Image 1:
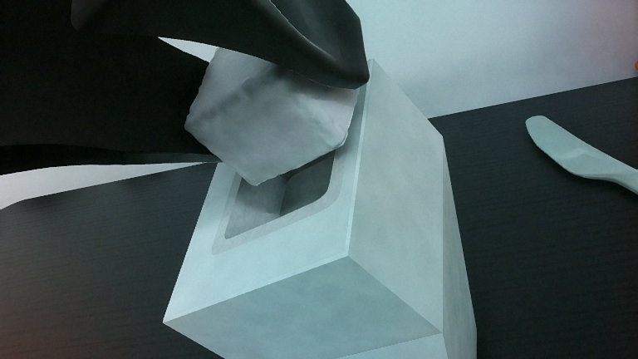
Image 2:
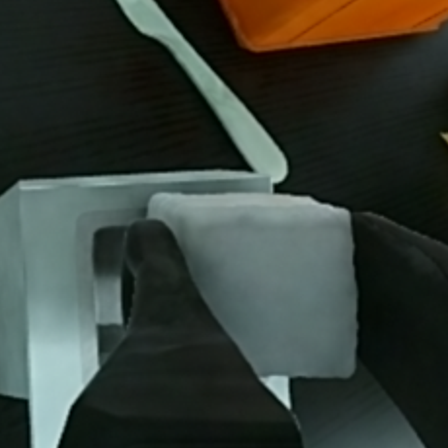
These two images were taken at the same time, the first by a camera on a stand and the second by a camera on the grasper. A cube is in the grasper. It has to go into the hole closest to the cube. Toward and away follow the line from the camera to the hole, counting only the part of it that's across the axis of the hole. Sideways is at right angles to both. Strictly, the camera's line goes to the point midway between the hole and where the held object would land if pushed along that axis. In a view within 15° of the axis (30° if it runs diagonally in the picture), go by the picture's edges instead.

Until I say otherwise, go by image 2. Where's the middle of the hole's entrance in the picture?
(171, 298)
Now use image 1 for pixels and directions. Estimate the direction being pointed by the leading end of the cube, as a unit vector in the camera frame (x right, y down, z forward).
[0.65, 0.57, 0.49]
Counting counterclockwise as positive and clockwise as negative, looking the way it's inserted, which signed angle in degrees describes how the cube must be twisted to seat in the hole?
3°
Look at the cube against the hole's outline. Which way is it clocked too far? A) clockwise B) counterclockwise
A
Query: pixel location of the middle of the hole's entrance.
(284, 167)
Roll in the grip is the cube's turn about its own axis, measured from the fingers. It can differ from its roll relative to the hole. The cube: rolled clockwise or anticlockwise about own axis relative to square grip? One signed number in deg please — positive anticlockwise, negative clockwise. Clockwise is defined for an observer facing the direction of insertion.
-1
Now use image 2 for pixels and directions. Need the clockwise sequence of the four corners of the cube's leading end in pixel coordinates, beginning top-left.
(144, 192), (286, 193), (290, 335), (145, 333)
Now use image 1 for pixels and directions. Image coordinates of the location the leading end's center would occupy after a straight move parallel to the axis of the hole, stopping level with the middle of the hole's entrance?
(318, 130)
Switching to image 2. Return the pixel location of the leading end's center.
(216, 262)
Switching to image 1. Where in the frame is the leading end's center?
(312, 125)
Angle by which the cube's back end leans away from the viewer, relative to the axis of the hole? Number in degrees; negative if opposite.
1
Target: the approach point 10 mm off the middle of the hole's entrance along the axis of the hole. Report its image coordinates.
(257, 144)
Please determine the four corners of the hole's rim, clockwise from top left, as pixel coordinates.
(251, 146), (345, 93), (327, 195), (221, 243)
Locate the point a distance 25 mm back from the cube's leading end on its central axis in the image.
(244, 61)
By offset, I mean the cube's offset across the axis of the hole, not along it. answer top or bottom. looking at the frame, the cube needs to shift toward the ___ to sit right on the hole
bottom
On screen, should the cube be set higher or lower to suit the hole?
lower
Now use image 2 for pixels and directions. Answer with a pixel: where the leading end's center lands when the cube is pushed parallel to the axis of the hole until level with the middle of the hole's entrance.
(212, 260)
